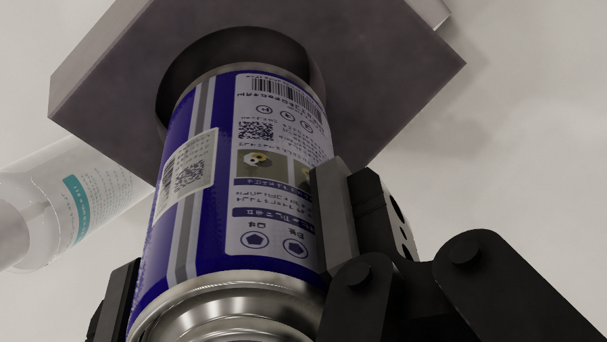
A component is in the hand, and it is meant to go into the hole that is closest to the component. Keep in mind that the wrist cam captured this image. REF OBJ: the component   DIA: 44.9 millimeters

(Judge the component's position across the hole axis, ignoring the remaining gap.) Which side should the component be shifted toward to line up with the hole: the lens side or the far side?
the lens side

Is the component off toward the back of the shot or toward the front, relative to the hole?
Toward the back

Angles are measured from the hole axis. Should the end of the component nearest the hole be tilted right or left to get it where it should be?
left

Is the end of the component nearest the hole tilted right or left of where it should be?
right

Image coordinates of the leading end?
(249, 133)

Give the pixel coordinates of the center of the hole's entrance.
(242, 108)

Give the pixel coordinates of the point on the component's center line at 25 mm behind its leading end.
(248, 181)

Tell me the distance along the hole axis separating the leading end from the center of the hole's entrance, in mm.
7.6 mm

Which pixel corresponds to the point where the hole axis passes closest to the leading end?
(247, 119)
